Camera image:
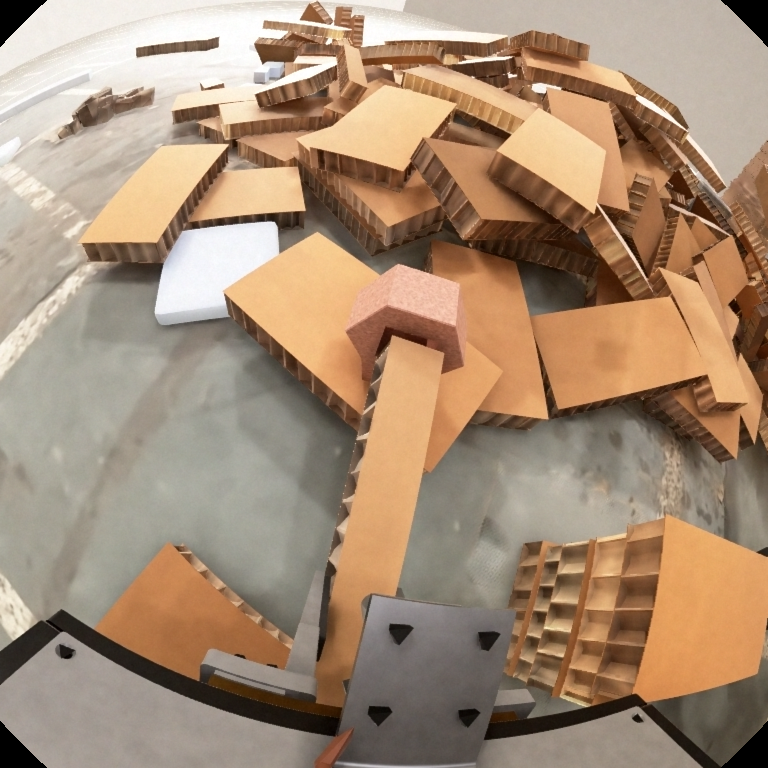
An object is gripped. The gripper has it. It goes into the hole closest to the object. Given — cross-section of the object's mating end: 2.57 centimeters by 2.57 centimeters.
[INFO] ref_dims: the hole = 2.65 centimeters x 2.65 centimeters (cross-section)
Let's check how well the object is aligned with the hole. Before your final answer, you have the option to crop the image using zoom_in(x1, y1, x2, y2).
zoom_in(230, 270, 520, 560)
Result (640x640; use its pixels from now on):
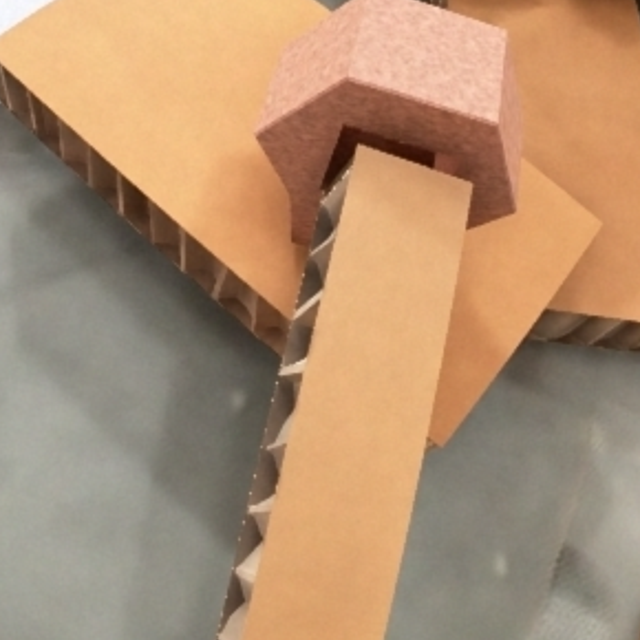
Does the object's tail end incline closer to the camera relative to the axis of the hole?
no
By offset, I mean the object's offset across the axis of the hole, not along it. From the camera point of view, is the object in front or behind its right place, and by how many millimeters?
In front, 2.6 mm
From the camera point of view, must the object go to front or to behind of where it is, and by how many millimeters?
To behind, 2.6 mm
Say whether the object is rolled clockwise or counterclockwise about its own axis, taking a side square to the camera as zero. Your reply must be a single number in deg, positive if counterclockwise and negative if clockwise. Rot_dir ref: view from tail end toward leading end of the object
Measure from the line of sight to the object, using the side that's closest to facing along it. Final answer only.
-15
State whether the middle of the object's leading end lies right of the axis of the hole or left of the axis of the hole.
right
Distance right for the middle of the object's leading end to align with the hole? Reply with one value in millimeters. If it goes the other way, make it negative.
-2.2
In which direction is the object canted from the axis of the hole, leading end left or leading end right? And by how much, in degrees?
1° right
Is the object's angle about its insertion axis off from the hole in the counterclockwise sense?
No.
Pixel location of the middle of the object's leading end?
(395, 185)
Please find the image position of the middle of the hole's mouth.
(387, 175)
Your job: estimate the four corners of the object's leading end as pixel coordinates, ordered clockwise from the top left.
(358, 143), (473, 183), (426, 220), (324, 186)
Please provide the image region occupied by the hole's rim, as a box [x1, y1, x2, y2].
[319, 123, 462, 220]
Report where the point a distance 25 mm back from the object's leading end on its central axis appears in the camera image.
(372, 292)
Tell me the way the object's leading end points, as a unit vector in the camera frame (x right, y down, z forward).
[0.21, -0.92, 0.32]
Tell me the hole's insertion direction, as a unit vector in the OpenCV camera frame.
[0.20, -0.85, 0.49]
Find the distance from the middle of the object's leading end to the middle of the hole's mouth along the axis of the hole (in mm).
4.1
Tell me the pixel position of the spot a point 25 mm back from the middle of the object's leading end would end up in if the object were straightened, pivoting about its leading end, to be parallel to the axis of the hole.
(375, 284)
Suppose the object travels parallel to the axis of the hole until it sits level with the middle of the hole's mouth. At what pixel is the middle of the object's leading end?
(398, 170)
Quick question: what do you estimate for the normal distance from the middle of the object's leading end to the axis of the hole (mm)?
3.4
